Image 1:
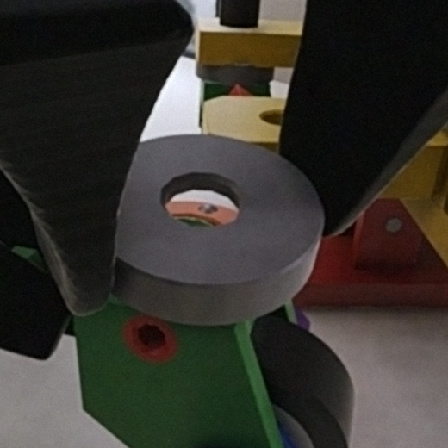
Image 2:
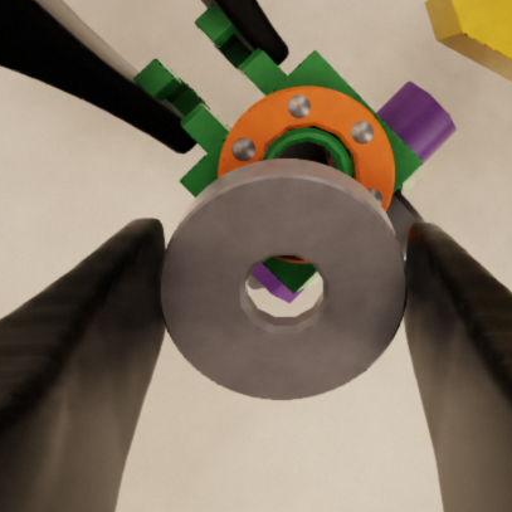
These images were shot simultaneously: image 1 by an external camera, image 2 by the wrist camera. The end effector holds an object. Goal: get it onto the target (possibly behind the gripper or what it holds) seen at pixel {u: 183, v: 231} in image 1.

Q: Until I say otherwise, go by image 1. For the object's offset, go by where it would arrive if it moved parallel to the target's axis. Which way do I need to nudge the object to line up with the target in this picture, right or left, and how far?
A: Left, 4 mm

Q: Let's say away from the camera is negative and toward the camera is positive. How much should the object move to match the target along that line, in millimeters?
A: -18 mm

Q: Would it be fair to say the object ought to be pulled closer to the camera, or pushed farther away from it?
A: pushed

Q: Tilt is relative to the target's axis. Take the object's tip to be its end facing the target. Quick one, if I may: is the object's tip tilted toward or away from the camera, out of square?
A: Away

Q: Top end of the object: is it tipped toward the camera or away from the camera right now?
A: toward

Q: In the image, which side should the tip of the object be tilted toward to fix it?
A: Right

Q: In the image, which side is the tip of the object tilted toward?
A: Left

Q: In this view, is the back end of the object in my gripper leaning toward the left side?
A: No
